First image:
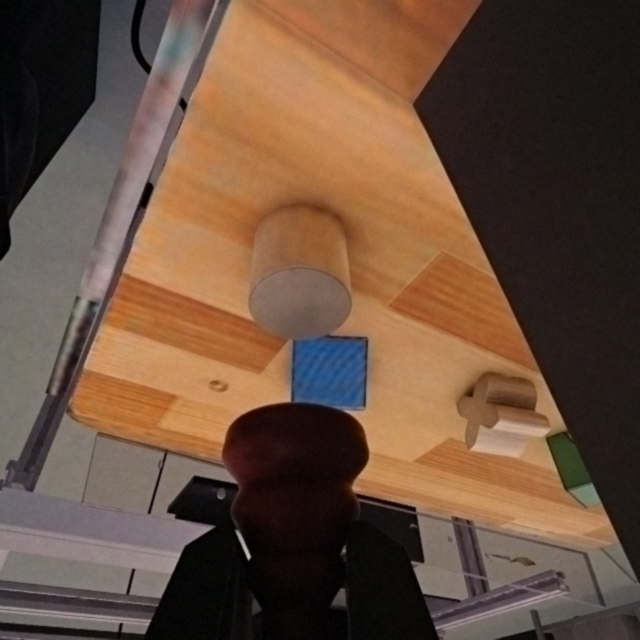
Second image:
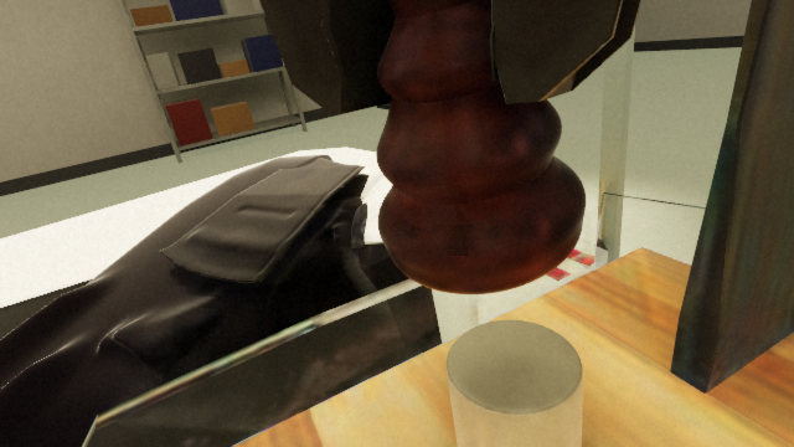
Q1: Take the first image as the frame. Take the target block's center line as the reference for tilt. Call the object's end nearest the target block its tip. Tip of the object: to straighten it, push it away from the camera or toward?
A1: Away

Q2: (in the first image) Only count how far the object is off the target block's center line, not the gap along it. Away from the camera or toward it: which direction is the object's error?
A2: Away from the camera.

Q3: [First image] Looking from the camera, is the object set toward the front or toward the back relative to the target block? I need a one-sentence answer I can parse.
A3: It is set toward the back.

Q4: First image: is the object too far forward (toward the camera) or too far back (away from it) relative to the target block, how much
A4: too far back, 7.0 mm

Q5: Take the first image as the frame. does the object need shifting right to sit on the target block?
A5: yes
